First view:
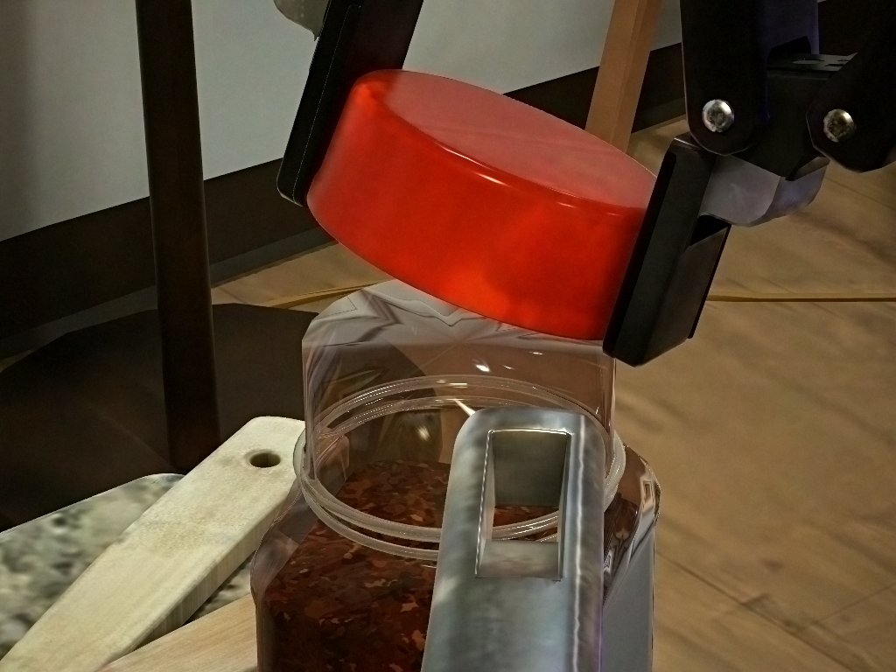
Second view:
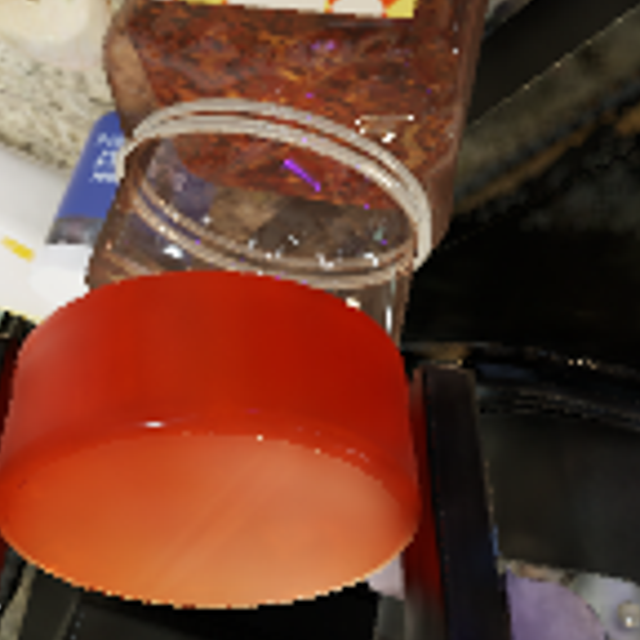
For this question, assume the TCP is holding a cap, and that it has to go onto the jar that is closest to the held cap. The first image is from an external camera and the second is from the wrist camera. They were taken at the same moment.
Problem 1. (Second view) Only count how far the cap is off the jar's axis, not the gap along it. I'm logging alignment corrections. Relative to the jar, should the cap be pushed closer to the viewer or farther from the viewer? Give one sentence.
It should be pushed farther from the viewer.
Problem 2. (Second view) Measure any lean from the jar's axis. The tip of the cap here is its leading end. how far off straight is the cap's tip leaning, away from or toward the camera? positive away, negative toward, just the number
+21°
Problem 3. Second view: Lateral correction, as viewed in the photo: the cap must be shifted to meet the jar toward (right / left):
Right
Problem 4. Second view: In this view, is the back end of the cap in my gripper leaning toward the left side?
No
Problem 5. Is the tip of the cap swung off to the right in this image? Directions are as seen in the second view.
No.
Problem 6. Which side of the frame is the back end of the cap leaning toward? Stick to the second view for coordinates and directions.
Right
